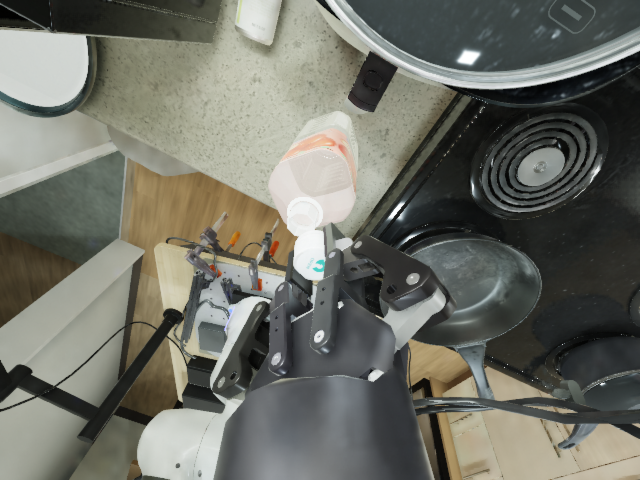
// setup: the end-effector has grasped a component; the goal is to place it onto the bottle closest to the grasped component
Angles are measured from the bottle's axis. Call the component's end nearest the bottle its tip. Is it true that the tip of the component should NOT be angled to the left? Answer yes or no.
yes

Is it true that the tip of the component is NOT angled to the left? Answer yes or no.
no

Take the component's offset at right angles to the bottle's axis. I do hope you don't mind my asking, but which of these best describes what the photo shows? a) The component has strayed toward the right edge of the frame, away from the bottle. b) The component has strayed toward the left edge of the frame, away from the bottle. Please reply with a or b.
a
